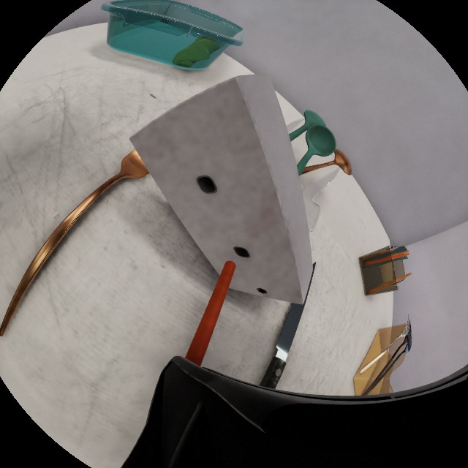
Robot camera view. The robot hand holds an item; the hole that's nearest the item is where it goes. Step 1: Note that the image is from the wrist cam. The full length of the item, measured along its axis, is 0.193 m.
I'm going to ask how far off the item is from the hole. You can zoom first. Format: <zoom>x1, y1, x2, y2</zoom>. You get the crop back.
<zoom>150, 220, 260, 330</zoom>
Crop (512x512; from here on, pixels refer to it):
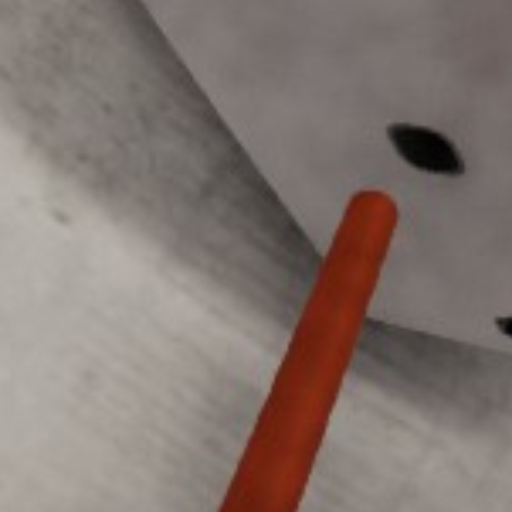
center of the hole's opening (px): (425, 150)
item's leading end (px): (377, 199)
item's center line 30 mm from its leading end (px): (273, 471)
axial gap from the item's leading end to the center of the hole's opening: 10 mm
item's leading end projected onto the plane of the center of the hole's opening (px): (416, 129)
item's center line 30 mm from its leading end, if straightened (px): (233, 456)
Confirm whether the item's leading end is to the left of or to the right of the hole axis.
left
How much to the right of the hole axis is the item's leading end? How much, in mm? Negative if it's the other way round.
-2
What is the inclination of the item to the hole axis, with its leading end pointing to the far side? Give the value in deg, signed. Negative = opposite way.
4
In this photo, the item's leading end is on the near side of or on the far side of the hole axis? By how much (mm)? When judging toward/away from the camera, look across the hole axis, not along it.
near side, 3 mm
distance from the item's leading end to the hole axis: 4 mm
